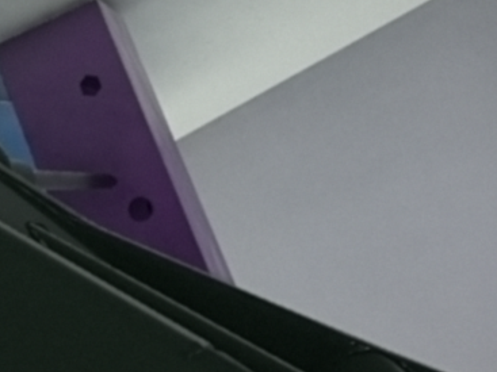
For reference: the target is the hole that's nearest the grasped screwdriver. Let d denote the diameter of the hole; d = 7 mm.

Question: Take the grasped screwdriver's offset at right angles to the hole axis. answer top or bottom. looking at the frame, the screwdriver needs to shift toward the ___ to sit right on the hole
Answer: bottom
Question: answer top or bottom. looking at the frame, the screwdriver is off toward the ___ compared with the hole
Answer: top
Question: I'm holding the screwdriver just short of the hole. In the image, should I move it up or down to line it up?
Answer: down
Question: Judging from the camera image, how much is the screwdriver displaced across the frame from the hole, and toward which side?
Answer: 7 mm toward the left
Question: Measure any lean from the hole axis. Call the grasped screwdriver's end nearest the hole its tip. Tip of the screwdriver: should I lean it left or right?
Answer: Left.
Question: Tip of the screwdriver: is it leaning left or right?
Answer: Right.
